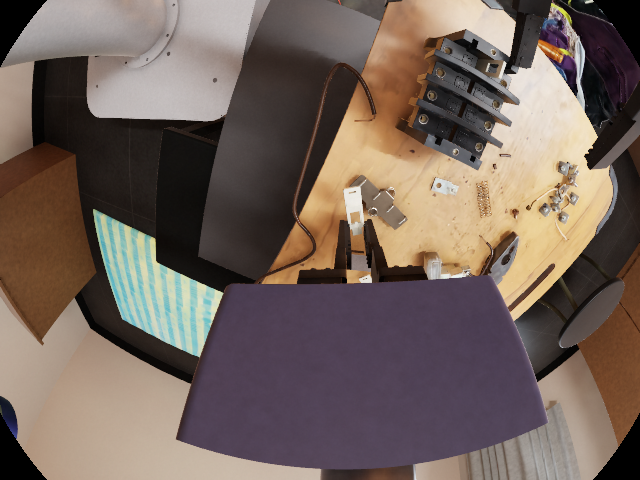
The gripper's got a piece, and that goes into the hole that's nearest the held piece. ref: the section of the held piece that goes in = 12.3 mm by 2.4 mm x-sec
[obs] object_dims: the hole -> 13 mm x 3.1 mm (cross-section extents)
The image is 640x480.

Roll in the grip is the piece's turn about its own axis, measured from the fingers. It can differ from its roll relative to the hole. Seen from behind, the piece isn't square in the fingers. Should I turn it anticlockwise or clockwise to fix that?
clockwise
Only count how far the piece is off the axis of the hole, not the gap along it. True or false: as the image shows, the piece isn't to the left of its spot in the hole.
False
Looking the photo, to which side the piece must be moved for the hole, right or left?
Right
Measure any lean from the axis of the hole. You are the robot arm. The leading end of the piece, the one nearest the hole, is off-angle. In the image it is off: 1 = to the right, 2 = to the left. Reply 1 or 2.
1
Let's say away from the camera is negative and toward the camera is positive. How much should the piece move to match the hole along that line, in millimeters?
+5.4 mm
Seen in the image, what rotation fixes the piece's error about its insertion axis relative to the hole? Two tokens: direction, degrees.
clockwise 11
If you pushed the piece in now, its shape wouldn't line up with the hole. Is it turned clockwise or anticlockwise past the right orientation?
It's turned anticlockwise past it.
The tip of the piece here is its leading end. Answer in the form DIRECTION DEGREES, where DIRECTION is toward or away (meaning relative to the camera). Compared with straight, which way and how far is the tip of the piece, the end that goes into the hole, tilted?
away 3
